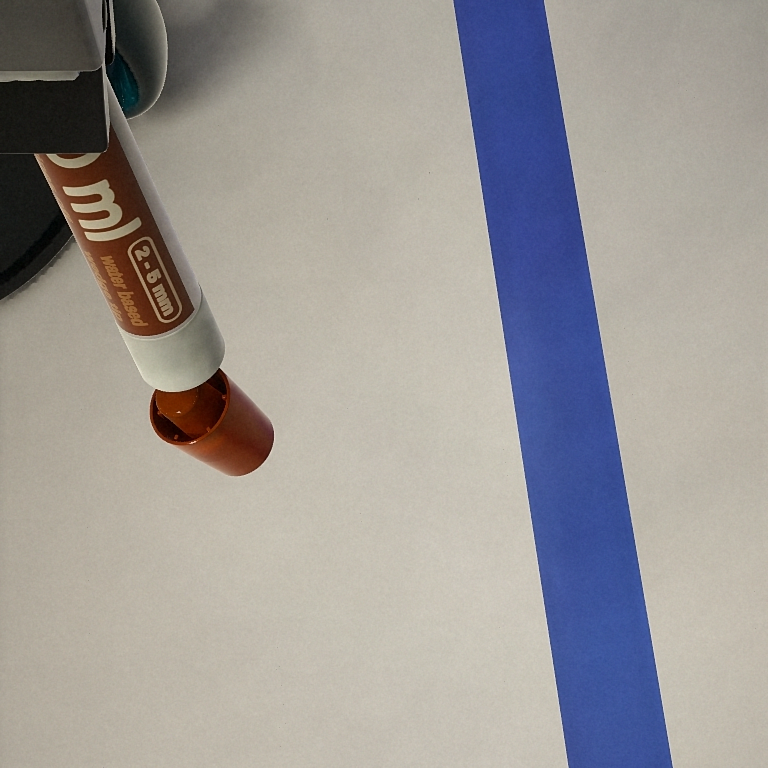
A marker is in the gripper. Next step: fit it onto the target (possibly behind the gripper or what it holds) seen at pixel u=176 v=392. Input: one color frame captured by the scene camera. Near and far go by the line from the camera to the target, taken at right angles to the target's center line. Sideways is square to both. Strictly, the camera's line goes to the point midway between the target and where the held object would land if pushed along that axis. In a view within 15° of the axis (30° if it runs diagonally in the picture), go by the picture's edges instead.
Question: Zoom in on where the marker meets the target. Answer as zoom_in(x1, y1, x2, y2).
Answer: zoom_in(0, 210, 260, 470)
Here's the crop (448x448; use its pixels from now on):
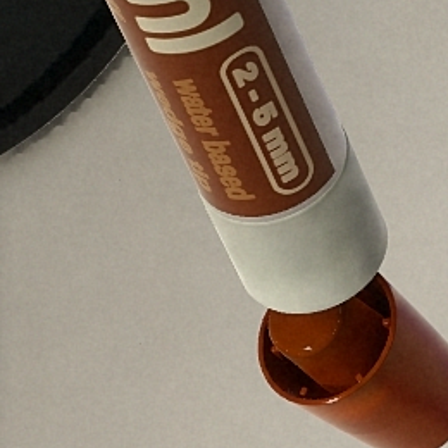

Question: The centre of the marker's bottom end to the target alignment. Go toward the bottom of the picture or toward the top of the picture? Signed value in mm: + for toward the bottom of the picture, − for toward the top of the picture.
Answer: 6.2

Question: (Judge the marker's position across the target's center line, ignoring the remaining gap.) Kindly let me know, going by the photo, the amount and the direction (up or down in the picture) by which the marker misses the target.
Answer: Up, 6.2 mm
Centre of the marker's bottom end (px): [314, 253]
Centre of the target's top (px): [303, 314]
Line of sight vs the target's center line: 37°
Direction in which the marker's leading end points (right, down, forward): [0.23, 0.61, 0.76]
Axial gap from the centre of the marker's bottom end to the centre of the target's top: 4.3 mm
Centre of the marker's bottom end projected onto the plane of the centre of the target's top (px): [332, 267]
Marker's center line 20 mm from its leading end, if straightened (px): [226, 185]
